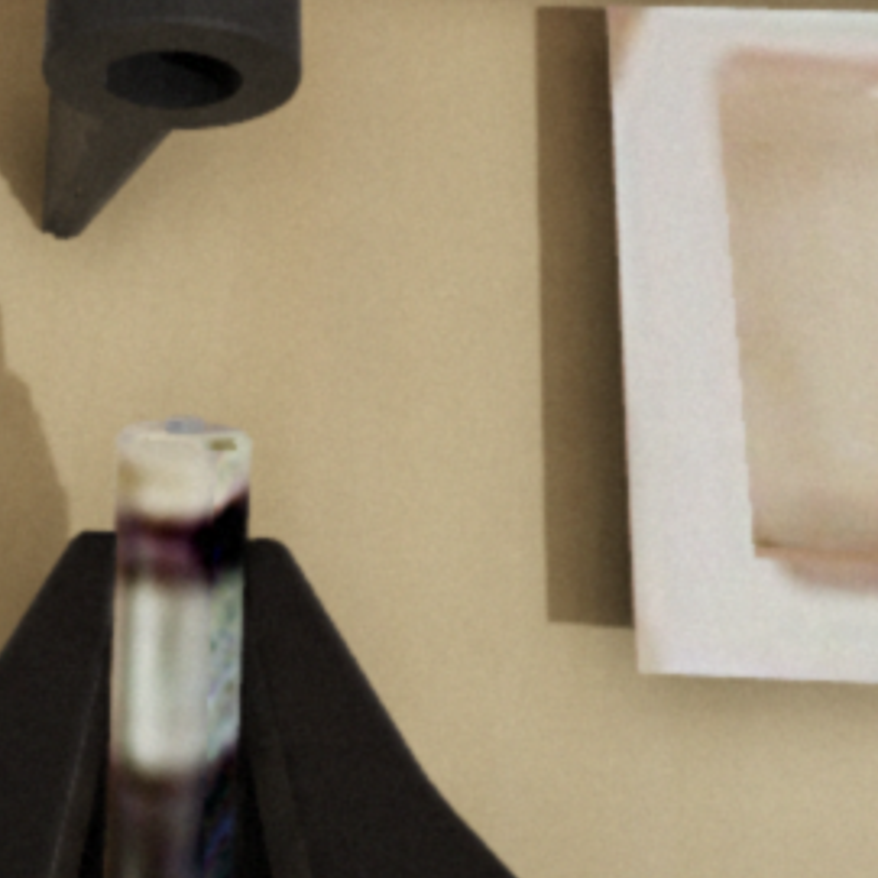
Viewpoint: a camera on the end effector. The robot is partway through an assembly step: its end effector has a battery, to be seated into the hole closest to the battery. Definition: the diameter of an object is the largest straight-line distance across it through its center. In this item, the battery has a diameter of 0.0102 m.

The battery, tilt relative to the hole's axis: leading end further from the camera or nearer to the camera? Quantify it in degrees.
nearer, 20°

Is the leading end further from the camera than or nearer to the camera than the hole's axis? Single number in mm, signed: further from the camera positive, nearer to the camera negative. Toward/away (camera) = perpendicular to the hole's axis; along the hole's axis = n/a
-0.3

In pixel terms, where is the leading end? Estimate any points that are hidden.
[184, 418]

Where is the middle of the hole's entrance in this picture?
[171, 81]

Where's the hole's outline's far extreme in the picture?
[171, 109]

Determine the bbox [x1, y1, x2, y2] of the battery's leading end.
[116, 407, 251, 430]

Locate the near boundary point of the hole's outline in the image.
[171, 50]

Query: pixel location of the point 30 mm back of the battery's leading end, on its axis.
[171, 824]

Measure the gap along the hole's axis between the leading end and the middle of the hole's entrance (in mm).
28.5 mm

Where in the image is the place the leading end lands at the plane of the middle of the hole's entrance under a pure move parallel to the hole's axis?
[189, 79]
